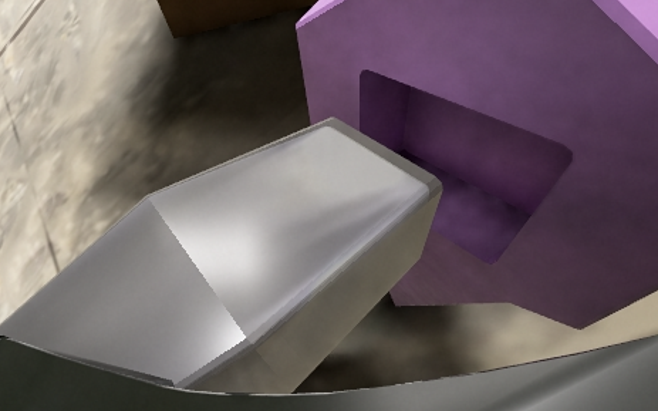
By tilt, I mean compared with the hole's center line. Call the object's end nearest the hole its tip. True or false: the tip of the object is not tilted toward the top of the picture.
True
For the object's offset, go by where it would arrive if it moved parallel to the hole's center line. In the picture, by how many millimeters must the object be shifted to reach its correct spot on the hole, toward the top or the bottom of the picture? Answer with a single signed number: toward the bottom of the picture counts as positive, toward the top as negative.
+4.5 mm
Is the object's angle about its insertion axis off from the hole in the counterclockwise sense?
Yes.
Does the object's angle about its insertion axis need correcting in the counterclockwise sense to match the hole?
No.
